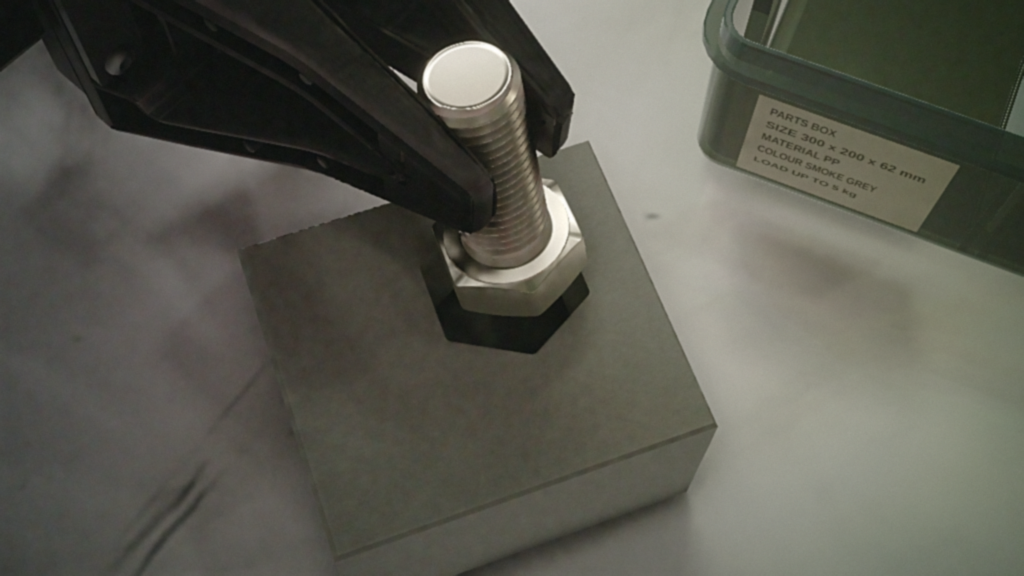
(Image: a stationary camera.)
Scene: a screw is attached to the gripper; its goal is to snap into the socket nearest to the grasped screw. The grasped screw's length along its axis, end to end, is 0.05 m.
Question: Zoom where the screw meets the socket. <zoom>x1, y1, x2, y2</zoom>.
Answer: <zoom>340, 0, 750, 410</zoom>
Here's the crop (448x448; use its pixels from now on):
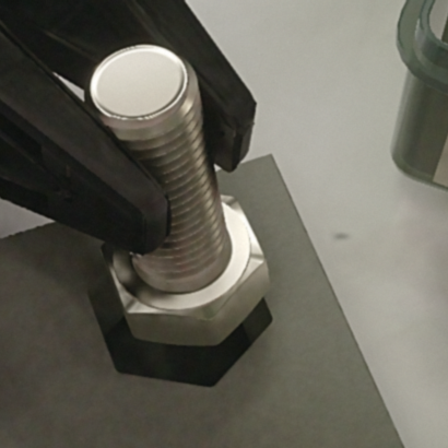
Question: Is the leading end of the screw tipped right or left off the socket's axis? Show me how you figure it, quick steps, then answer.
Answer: Leading end at (189, 284)
50 mm back along its center line: (138, 82)
If it were straight, that would be at (196, 117)
The difference has a component of 59.4 px left
At about 7.59 px/mm, that's 59.4 / 7.59 = 7.8 mm
Its upper end leans asin(7.8 / 50) = 9° that way, so its leading end points right
Answer: right
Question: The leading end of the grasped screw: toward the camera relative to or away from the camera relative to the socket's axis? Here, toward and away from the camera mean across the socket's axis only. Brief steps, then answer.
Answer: Leading end at (189, 284), socket at (179, 305)
Gap along the axis ≈ 4.3 mm
Pushed straight in, it lands at (189, 295)
Its miss has a component of 10.3 px away from the camera
Scale that way ≈ 5.51 px/mm
Offset = 10.3 / 5.51 = 1.9 mm
Answer: away
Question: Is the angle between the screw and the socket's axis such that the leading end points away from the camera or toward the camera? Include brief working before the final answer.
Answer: If it were straight, the screw would be seen about 26° from end-on
It's seen about 33° from end-on
Its upper end leans 33 - 26 = 7° away from the camera, so its leading end points toward the camera
Answer: toward
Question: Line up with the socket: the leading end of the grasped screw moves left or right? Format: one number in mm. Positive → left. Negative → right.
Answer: +1.6
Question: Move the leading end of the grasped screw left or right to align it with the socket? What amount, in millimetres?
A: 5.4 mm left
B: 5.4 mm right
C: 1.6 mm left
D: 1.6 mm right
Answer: C
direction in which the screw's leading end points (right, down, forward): [0.14, 0.52, 0.84]
